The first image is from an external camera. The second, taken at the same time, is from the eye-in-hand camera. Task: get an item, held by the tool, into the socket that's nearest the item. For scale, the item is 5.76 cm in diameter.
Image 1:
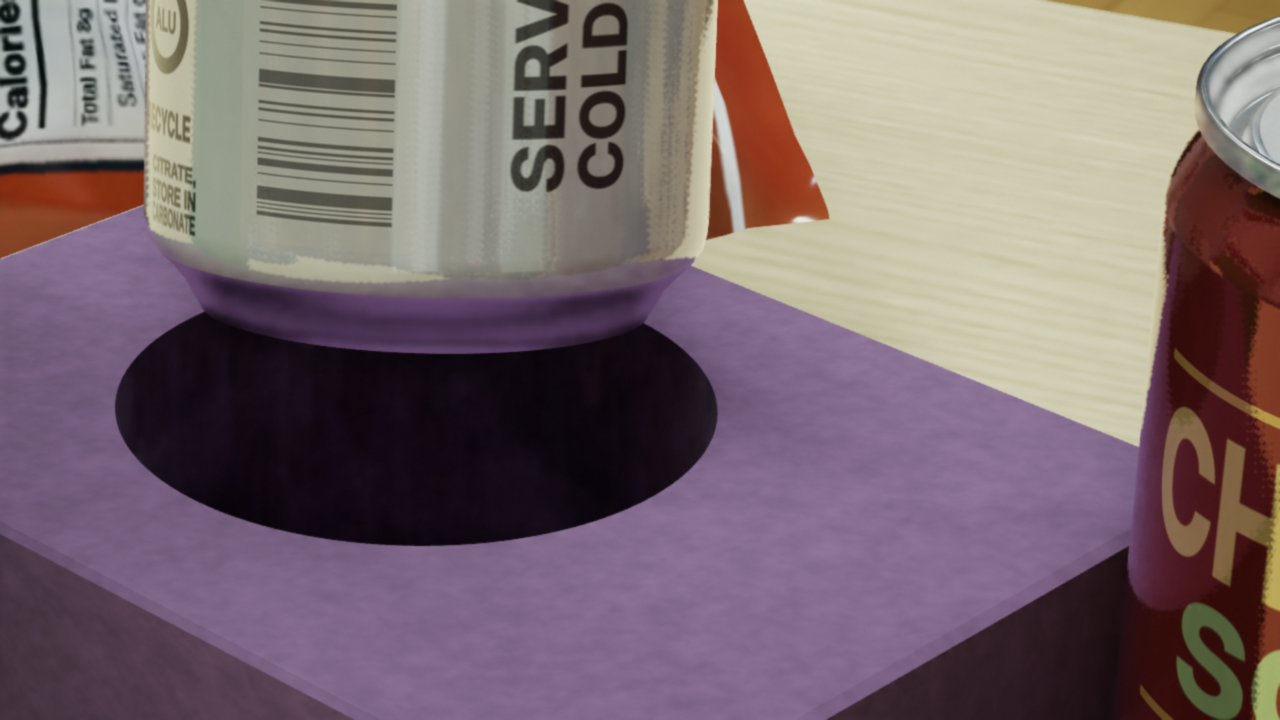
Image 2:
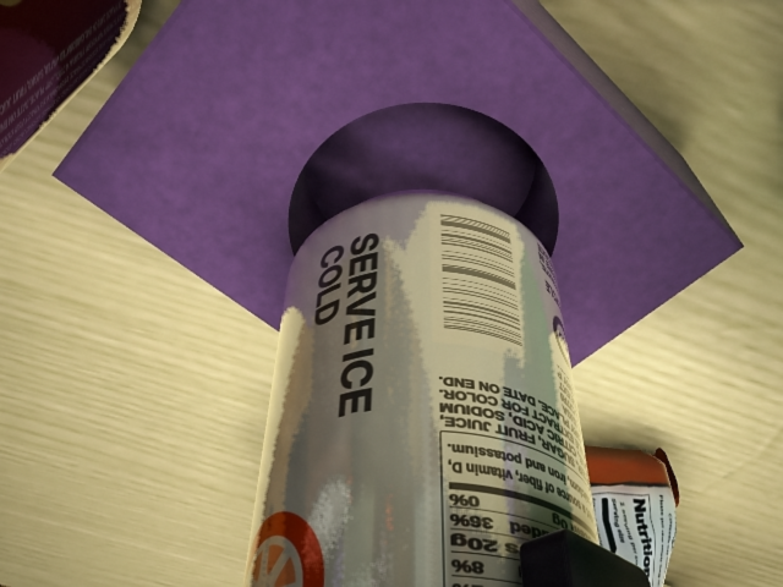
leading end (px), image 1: (424, 309)
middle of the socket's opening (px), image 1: (417, 401)
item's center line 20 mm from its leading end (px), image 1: (429, 116)
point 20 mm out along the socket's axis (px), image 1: (419, 223)
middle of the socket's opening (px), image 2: (422, 231)
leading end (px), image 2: (420, 265)
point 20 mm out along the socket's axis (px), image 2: (424, 280)
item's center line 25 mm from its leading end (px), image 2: (421, 356)
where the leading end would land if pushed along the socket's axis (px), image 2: (420, 245)
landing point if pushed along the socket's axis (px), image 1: (423, 385)
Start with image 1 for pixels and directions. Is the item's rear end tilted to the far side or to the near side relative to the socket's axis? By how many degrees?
14 deg to the far side
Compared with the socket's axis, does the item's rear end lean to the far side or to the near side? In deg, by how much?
14 deg to the far side
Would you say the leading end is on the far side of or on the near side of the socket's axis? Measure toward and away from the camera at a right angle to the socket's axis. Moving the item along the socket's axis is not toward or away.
far side
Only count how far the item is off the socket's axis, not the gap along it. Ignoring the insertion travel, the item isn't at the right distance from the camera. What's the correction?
Bring it closer to the camera.
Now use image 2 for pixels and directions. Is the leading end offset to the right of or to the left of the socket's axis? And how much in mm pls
1 mm left
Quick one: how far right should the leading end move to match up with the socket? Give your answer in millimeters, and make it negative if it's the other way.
1
